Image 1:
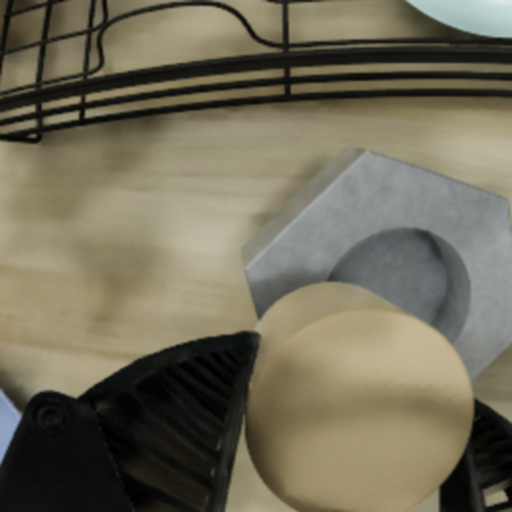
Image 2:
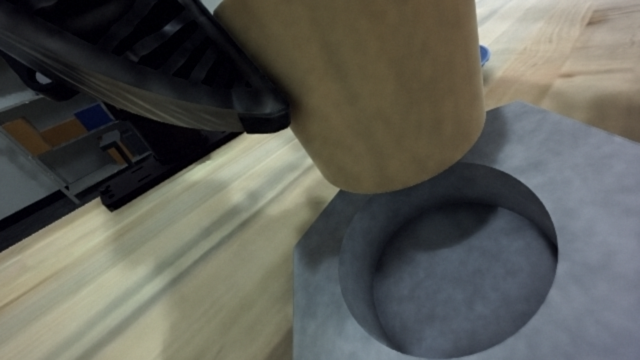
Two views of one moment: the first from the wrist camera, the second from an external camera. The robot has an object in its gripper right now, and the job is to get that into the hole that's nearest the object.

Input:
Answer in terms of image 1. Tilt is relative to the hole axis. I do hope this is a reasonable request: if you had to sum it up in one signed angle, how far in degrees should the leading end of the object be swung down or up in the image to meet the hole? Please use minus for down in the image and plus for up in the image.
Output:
+11°

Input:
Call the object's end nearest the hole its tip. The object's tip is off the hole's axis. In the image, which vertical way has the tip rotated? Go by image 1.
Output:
Down

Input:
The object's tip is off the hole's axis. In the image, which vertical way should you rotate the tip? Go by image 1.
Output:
Up

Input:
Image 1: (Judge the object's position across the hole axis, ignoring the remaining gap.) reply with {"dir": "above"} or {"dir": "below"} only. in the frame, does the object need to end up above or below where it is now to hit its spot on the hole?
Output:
{"dir": "above"}

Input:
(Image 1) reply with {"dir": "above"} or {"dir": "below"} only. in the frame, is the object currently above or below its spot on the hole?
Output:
{"dir": "below"}

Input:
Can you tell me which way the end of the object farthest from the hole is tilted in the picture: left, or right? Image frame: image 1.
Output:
Left

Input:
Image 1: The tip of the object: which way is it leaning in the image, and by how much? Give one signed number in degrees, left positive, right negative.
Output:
-3°

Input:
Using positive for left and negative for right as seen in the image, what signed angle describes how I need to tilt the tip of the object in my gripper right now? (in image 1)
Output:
3°

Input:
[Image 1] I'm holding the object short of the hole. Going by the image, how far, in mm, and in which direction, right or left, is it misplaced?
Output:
30.8 mm, left
